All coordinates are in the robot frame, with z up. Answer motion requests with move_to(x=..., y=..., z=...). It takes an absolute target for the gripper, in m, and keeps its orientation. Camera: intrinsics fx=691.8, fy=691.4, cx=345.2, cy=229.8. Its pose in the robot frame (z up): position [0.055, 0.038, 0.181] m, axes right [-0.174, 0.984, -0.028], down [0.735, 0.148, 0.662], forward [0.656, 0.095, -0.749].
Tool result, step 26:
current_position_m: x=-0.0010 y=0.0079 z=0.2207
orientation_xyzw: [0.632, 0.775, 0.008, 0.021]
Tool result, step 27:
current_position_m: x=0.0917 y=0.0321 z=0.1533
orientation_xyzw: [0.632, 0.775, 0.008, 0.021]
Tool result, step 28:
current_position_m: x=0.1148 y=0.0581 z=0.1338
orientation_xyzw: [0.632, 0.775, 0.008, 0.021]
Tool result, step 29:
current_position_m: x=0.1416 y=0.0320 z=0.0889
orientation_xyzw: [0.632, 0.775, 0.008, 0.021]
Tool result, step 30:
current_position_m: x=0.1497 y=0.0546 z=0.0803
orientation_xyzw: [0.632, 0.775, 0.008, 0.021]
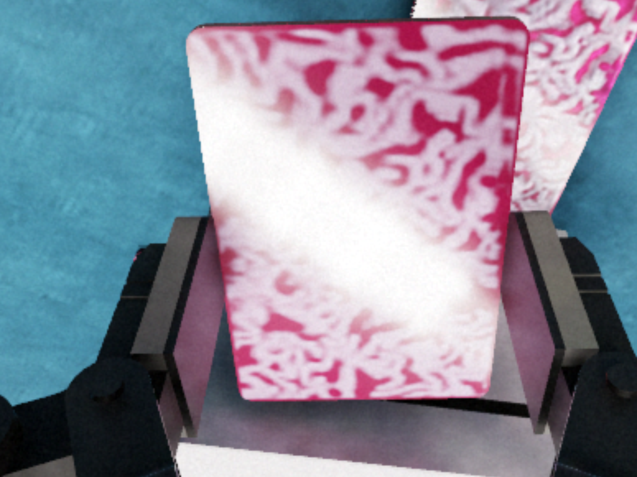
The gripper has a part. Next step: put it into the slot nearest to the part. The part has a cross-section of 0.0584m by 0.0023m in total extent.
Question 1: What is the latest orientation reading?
[0.632, 0.775, 0.008, 0.021]

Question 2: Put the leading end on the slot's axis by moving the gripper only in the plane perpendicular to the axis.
move_to(x=0.1495, y=0.0778, z=0.0729)

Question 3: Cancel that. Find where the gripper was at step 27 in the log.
x=0.0917 y=0.0321 z=0.1533
